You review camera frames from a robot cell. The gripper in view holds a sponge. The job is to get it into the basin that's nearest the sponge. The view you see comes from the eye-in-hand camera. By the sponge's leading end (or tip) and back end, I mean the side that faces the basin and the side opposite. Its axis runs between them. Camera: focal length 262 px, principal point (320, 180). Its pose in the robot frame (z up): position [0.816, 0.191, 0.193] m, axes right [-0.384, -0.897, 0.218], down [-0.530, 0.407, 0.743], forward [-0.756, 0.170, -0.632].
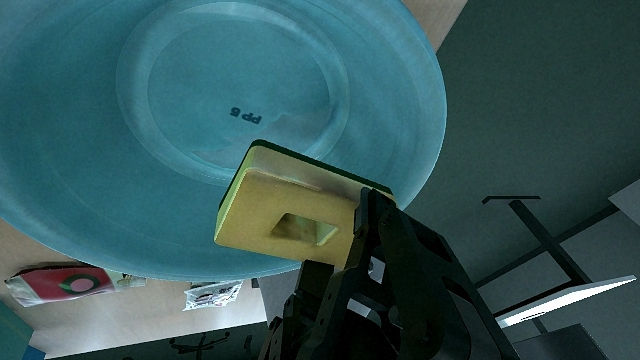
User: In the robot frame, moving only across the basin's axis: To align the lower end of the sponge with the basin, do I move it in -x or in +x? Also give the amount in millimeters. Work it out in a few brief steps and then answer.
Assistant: Move right ≈ -32.9 mm, along [-0.41, -0.91, 0.00]
Move away from the camera ≈ -11.2 mm, along [-0.91, 0.41, 0.00]
x: -32.9 × -0.41 + -11.2 × -0.91 = 23.7 mm
Answer: 23.7 mm +x

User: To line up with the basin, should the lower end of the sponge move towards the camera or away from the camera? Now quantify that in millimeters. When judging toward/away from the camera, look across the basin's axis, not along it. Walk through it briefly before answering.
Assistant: Leading end at (306, 197), basin at (253, 185)
Gap along the axis ≈ 8.5 mm
Pushed straight in, it lands at (304, 188)
Its miss has a component of 10.8 px away from the camera
Scale that way ≈ 0.96 px/mm
Offset = 10.8 / 0.96 = 11.3 mm
Answer: 11.3 mm towards

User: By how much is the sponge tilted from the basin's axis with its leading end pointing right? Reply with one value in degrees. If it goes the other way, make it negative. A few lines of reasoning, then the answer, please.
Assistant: Leading end at (306, 197)
20 mm back along its center line: (309, 222)
If it were straight, that would be at (312, 223)
The difference has a component of 3.8 px left
At about 1.62 px/mm, that's 3.8 / 1.62 = 2.3 mm
Its back end leans asin(2.3 / 20) = 7° that way, so its leading end points right
Answer: 7

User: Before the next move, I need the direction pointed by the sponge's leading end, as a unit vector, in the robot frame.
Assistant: [-0.13, -0.07, -0.99]

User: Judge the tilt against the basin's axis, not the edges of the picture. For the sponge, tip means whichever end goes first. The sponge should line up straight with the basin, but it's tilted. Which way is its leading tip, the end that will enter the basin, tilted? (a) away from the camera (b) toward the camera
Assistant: a

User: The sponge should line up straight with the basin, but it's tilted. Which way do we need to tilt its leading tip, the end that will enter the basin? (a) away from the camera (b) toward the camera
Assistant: b

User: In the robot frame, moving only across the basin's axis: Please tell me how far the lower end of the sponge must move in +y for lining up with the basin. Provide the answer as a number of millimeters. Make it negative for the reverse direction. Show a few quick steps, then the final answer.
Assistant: Move right ≈ -32.9 mm, along [-0.41, -0.91, 0.00]
Move away from the camera ≈ -11.2 mm, along [-0.91, 0.41, 0.00]
y: -32.9 × -0.91 + -11.2 × 0.41 = 25.3 mm
Answer: 25.3

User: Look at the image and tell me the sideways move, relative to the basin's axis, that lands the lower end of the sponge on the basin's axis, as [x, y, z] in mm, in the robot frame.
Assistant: [23.7, 25.5, 0.0]

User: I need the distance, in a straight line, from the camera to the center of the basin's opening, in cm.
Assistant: 17.2 cm

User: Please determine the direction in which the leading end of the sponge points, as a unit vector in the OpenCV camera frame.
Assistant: [-0.10, -0.69, 0.71]

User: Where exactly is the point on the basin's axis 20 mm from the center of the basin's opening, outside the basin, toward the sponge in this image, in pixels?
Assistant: (255, 211)

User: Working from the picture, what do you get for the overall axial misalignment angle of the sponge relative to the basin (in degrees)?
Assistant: 8
